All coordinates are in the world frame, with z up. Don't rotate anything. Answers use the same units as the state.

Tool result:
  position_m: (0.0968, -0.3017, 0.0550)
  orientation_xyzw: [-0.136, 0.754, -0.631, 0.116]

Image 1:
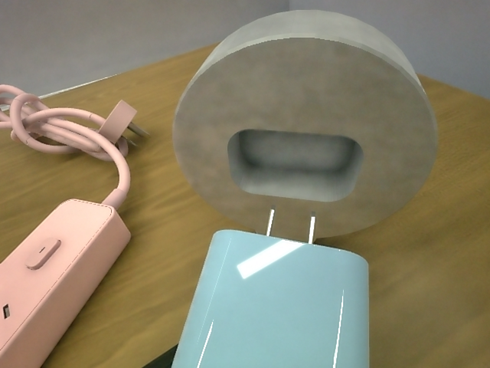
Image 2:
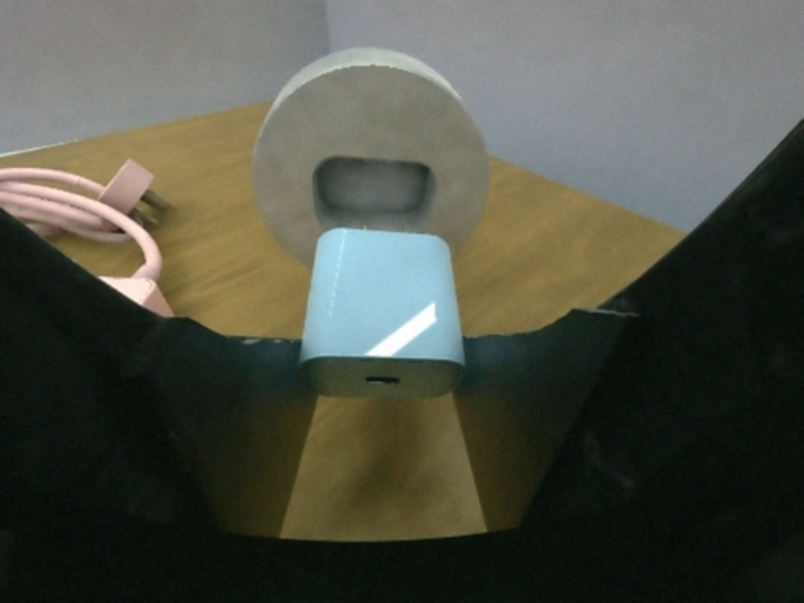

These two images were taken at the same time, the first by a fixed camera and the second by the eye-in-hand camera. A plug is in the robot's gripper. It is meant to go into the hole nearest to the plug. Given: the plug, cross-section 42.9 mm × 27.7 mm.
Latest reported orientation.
[-0.136, 0.754, -0.631, 0.116]
